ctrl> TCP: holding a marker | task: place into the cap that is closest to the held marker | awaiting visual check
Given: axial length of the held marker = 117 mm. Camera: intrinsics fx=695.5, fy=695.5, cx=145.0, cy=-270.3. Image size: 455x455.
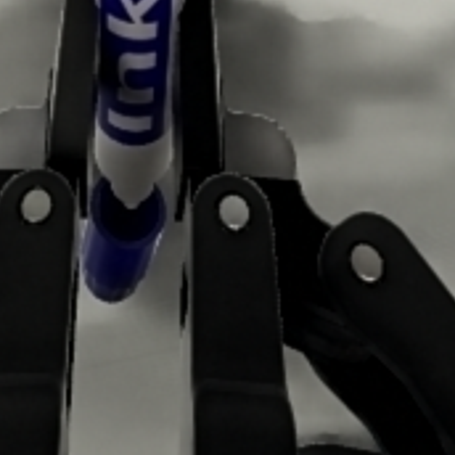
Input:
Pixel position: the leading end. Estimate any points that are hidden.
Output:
(131, 199)
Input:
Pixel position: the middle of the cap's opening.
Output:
(128, 206)
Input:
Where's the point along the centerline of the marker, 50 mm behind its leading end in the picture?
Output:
(138, 49)
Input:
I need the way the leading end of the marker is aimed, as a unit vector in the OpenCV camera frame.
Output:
[-0.04, 0.90, 0.42]
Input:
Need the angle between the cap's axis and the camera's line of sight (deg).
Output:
32°
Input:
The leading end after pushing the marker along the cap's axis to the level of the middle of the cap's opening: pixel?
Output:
(129, 207)
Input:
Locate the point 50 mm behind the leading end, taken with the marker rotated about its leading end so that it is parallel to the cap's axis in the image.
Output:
(173, 51)
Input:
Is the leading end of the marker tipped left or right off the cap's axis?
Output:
Right
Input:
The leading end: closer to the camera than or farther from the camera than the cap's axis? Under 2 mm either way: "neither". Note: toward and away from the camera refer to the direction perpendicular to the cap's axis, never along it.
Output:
neither
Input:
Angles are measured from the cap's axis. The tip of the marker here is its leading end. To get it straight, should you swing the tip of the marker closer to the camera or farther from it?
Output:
closer
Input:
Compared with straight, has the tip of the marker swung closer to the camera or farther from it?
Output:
farther
